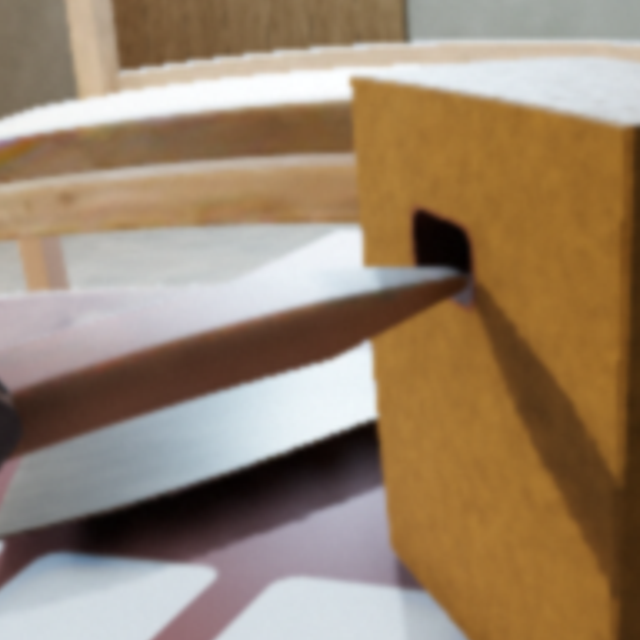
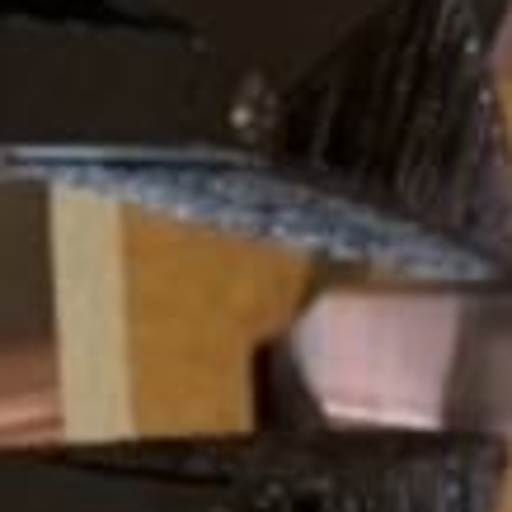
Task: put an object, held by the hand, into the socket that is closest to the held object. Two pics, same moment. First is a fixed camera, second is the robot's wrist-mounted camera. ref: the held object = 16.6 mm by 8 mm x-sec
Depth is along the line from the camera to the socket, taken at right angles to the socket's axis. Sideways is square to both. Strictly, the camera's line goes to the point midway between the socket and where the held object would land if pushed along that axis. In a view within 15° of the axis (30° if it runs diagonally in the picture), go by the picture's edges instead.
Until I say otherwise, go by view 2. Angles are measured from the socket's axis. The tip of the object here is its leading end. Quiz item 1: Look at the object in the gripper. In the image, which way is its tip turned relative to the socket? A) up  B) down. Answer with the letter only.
B
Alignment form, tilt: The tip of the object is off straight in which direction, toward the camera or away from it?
The tip is off straight by 2° away from the camera.
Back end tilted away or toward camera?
toward
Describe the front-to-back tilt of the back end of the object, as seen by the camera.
Leaning toward the camera
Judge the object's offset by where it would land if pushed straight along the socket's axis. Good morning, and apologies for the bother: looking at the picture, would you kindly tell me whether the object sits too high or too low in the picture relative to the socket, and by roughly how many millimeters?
Too high, by 8 mm
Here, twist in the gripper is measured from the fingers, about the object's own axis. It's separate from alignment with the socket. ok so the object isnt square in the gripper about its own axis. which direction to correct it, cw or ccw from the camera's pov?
cw
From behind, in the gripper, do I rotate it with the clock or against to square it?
with
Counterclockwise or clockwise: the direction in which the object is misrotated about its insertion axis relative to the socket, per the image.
clockwise
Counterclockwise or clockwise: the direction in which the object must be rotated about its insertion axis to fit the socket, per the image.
counterclockwise
